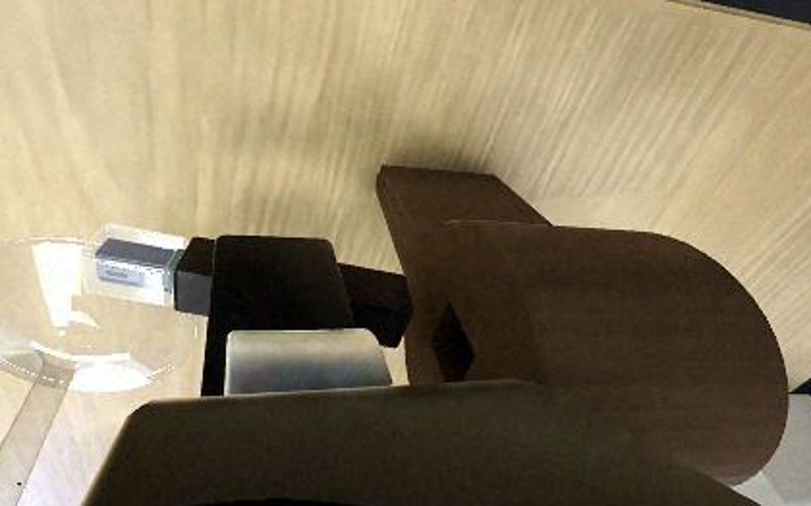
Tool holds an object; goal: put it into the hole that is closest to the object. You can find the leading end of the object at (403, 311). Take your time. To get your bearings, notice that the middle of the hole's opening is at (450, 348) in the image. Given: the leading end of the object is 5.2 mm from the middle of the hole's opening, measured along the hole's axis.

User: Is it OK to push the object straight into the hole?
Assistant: Not yet. Tilt the object's rear end 8.5 degrees down in the image and 3.6 degrees towards the camera, pivoting on its leading end. Move the object 6.5 mm down in the image and 9.0 mm towards the camera. Then push it straight in.
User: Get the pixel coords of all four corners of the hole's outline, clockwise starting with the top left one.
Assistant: (449, 299), (476, 355), (452, 398), (430, 342)
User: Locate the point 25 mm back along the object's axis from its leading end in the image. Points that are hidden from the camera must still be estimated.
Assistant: (280, 290)
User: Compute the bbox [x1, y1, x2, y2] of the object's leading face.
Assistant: [392, 273, 415, 351]
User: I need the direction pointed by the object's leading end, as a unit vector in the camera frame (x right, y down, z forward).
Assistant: [0.98, 0.19, 0.07]
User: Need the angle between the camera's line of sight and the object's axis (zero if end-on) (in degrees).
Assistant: 73.1
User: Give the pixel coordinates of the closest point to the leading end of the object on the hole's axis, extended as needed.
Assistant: (423, 347)
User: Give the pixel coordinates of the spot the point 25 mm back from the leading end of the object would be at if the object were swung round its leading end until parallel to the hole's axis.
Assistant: (278, 309)
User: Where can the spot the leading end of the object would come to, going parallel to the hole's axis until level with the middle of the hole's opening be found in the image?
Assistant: (427, 312)
